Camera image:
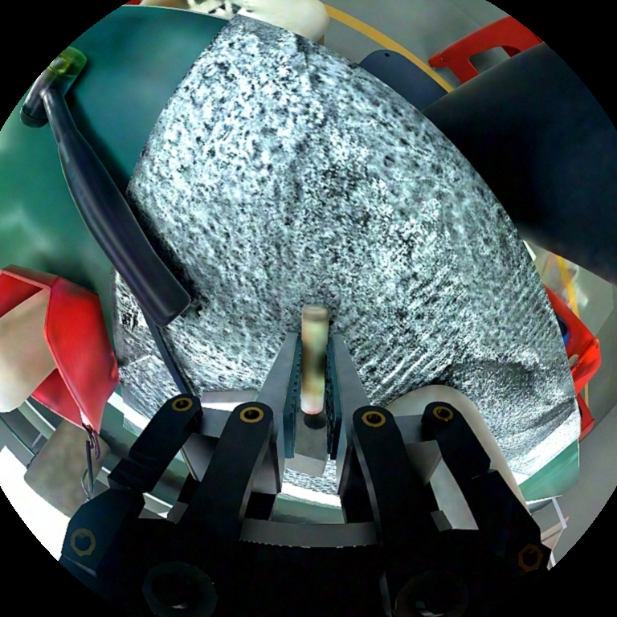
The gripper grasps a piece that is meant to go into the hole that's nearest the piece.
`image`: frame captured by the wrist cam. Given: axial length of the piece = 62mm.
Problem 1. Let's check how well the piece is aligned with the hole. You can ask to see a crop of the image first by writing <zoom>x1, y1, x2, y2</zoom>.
<zoom>260, 320, 390, 450</zoom>
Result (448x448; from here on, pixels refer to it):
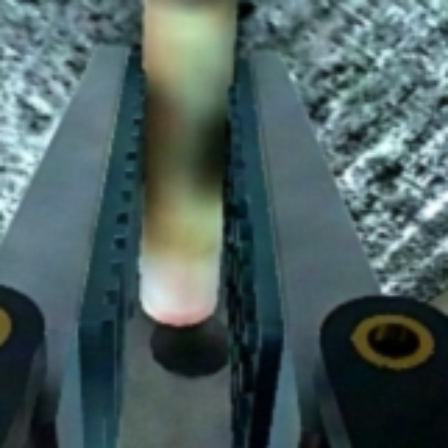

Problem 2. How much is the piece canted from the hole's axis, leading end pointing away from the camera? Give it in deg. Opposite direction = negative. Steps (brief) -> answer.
If it were straight, the piece would be seen about 40° from end-on
It's seen about 48° from end-on
Its back end leans 48 - 40 = 8° farther from the camera, so its leading end points closer to the camera
=> -8

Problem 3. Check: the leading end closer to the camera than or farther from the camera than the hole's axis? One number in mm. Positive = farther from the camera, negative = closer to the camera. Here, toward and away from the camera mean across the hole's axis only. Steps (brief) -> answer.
Leading end at (178, 305), hole at (192, 344)
Gap along the axis ≈ 1.9 mm
Pushed straight in, it lands at (178, 312)
Its miss has a component of 30.8 px farther from the camera
Scale that way ≈ 4.58 px/mm
Offset = 30.8 / 4.58 = 6.7 mm
=> 6.7

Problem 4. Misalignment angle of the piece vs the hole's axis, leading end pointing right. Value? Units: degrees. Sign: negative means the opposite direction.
0
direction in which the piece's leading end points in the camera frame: [-0.02, 0.95, 0.32]
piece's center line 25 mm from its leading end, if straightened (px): (183, 199)
